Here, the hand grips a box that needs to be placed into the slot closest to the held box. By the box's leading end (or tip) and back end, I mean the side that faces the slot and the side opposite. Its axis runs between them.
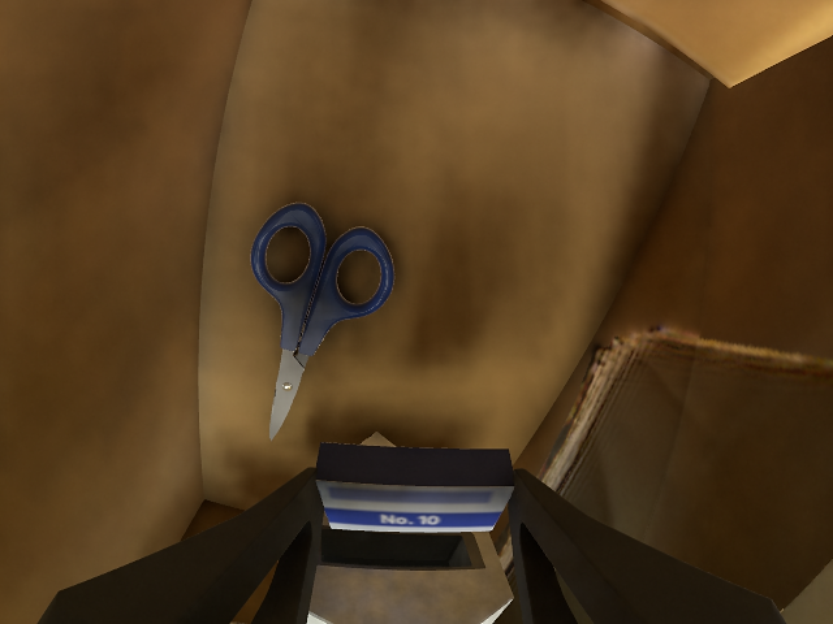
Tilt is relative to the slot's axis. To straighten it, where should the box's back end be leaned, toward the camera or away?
It should be leaned away from the camera.
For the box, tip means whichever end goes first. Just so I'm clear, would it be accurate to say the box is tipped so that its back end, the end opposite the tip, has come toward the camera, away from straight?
Yes
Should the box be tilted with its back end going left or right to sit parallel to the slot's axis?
right
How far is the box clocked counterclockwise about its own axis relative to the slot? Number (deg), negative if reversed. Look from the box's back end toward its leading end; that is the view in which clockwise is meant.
-8
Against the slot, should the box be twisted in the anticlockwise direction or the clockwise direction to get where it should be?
anticlockwise
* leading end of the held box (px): (411, 514)
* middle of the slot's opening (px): (397, 549)
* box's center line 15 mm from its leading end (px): (414, 489)
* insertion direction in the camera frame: [-0.27, 0.90, 0.34]
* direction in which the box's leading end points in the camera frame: [-0.05, 0.83, 0.56]
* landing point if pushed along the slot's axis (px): (396, 549)
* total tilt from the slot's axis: 18 degrees
